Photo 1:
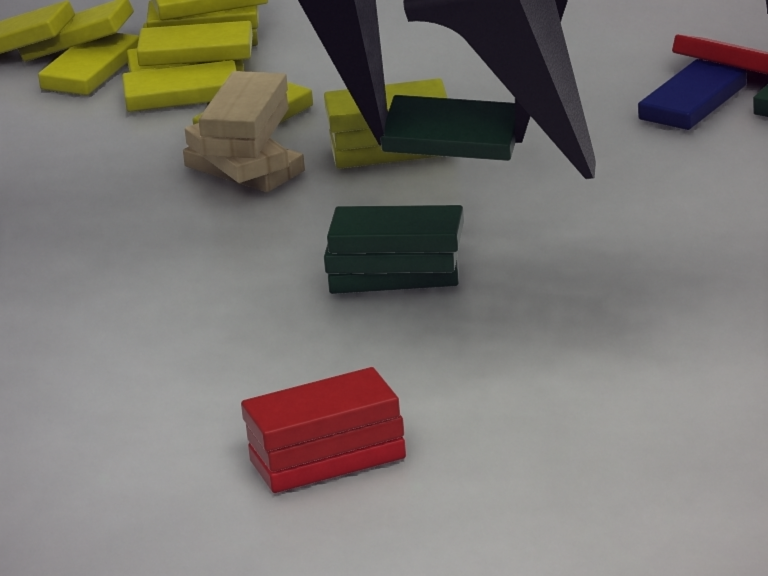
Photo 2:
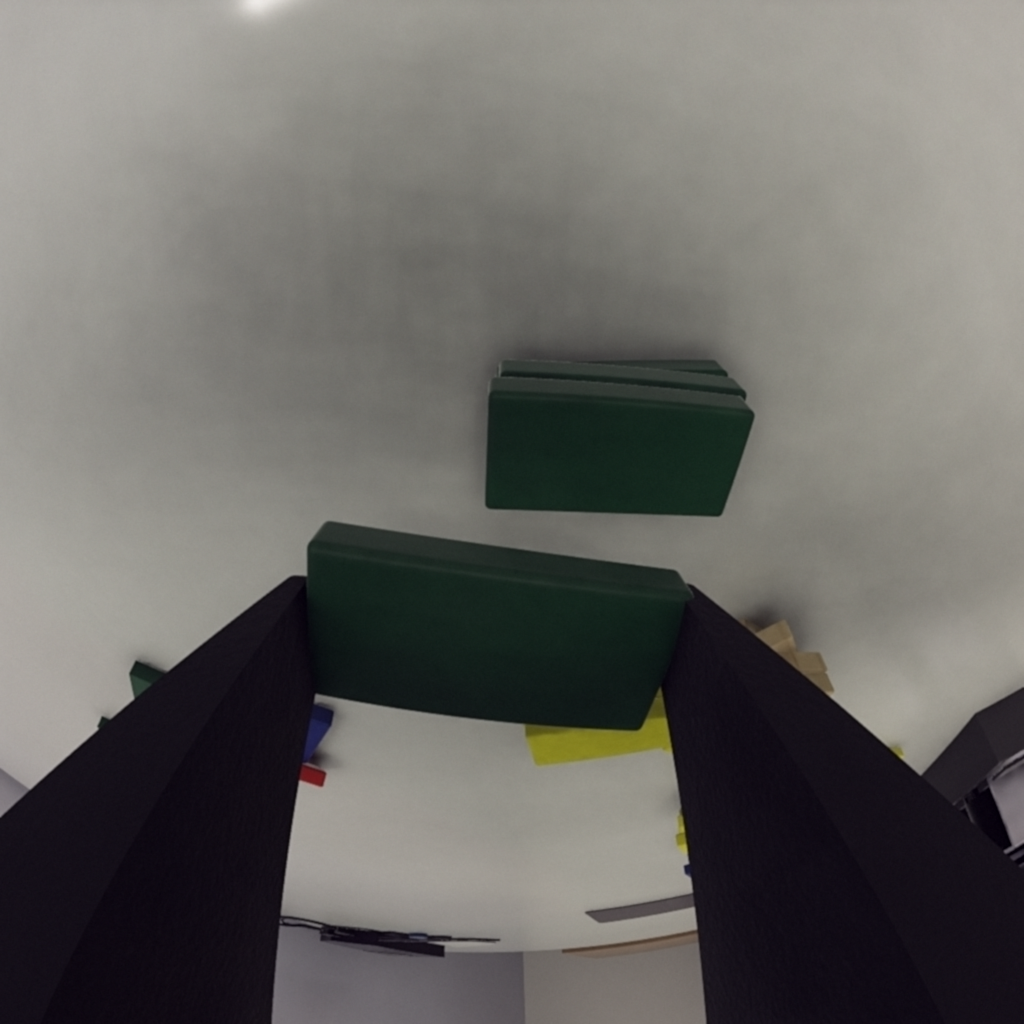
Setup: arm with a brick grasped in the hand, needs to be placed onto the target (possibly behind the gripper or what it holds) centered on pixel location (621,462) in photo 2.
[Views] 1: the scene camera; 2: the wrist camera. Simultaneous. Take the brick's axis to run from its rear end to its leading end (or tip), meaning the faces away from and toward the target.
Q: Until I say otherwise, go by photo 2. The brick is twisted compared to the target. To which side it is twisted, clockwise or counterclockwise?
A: Clockwise

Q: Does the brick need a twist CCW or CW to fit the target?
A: It needs a 7.0° twist CCW.

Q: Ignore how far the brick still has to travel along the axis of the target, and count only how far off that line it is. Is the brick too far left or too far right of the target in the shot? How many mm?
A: Left, 20.8 mm

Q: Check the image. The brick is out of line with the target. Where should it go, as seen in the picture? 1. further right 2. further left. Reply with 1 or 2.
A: 1

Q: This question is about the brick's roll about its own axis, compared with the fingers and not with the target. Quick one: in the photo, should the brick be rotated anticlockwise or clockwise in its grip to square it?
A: It should be rotated anticlockwise in its grip.

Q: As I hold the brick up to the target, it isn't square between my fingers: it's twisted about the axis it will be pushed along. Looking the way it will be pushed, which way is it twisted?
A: Clockwise

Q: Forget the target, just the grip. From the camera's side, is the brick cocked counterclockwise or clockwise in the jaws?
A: clockwise

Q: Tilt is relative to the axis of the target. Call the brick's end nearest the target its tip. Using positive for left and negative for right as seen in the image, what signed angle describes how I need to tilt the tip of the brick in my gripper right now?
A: -3.5°

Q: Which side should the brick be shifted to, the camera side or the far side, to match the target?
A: The camera side, 2.2 mm.

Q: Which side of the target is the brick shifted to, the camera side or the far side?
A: The far side, 2.2 mm.

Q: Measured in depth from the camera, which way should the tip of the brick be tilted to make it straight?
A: Toward the camera
